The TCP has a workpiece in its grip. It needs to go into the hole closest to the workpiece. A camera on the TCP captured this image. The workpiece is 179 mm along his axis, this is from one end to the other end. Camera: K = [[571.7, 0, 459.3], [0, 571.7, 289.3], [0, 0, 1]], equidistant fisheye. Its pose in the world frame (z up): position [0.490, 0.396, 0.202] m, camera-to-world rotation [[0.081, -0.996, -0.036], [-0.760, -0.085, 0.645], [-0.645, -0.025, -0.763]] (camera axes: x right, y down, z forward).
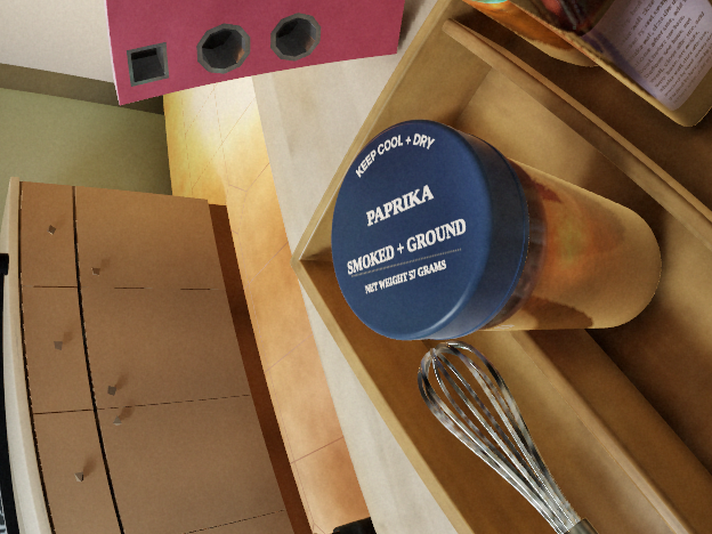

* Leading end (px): (434, 349)
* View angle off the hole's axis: 27°
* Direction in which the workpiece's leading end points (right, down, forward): [-0.57, -0.70, 0.42]
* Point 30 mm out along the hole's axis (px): (240, 74)
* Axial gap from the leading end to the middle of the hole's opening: 190.5 mm
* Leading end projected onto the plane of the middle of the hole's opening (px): (223, 44)
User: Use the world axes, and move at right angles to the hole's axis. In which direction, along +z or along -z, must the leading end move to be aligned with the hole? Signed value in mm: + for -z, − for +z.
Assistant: +1.5
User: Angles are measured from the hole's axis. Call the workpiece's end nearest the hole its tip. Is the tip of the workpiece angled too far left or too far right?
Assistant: Too far left
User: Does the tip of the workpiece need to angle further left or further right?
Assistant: Further right
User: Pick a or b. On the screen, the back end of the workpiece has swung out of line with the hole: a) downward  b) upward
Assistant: a
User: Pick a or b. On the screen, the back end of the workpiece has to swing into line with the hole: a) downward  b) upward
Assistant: b
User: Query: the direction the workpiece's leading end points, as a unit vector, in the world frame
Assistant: [0.64, 0.77, 0.06]
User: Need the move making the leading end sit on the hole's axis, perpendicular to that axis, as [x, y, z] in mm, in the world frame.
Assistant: [-1.6, 1.3, -1.5]
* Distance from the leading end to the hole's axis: 2.5 mm
